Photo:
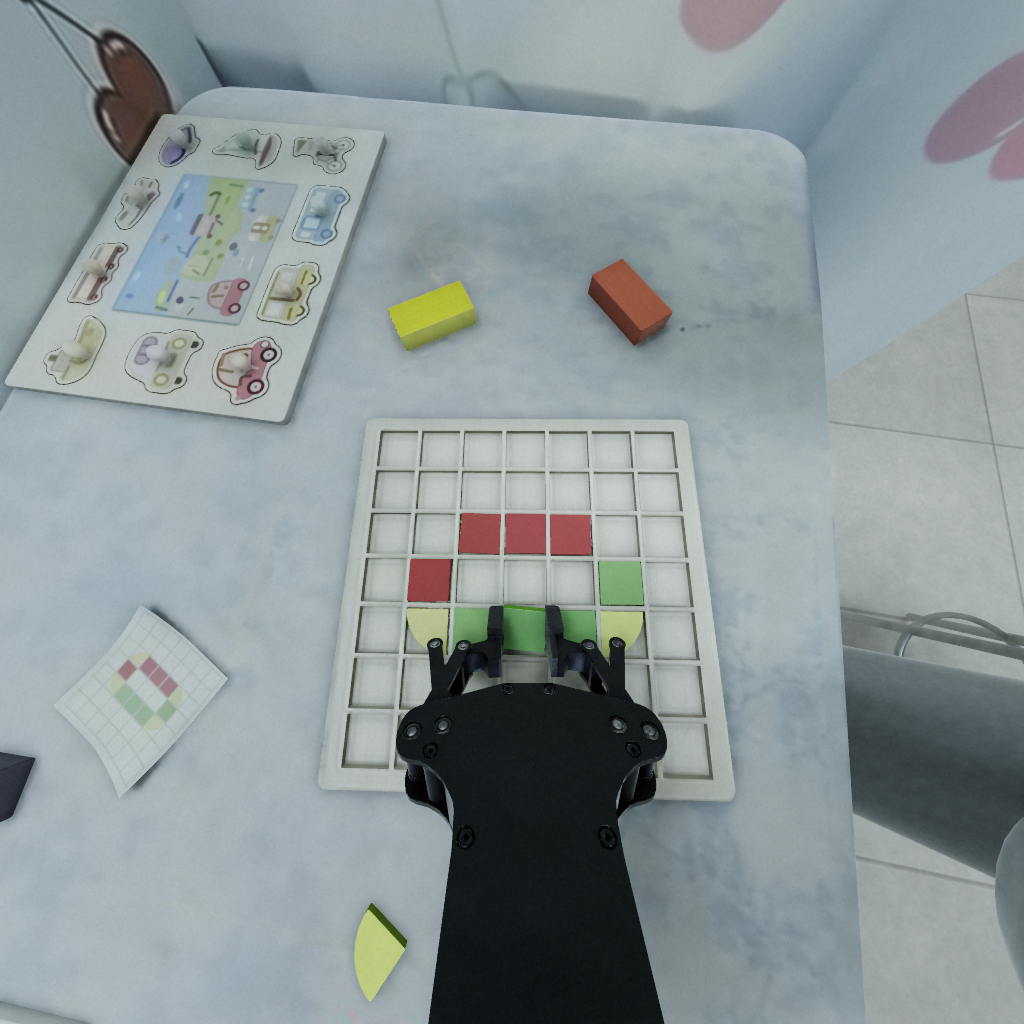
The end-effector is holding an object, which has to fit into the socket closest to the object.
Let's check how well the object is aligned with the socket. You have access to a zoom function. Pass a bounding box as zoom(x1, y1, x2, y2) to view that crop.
zoom(460, 570, 570, 680)
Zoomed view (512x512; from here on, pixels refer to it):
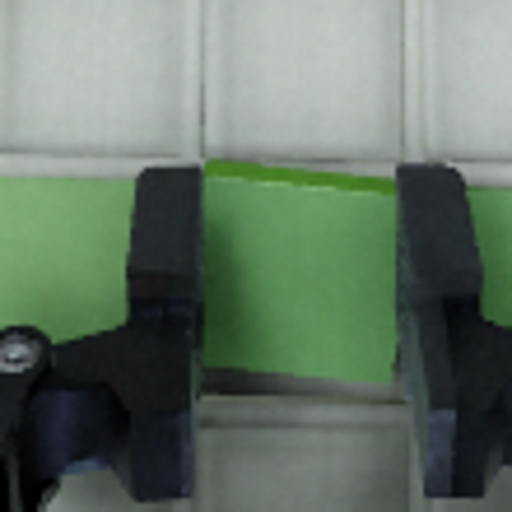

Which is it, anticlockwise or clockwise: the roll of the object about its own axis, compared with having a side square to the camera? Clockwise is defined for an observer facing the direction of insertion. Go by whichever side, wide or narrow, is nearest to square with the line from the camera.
clockwise

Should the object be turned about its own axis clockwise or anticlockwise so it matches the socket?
anticlockwise

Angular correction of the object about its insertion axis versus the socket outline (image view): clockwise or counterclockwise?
counterclockwise

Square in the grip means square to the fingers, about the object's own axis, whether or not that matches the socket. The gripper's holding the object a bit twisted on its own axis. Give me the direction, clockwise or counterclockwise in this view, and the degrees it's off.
Clockwise, 7°

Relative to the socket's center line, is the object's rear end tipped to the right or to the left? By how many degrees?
Hard to tell from this view: somewhere between 8° left and 25° right. I'd look again from closer, or from another side.

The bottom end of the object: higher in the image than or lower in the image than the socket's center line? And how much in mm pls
4.6 mm higher

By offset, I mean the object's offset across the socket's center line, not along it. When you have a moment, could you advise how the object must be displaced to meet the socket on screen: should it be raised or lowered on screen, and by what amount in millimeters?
Lowered, 4.6 mm

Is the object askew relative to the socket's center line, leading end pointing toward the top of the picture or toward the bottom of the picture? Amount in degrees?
Unclear from this view: probably between 32° up and 1° down. A closer look or another angle would help.

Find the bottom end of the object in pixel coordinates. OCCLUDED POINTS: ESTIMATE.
(298,264)

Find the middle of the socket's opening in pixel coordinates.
(302,291)

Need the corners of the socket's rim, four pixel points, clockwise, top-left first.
(199,180), (405,183), (408,406), (195,402)

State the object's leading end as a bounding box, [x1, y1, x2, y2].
[182, 159, 417, 365]

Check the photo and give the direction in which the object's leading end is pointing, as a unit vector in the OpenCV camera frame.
[0.00, -0.24, 0.97]

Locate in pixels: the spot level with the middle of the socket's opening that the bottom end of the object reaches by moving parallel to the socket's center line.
(297,253)
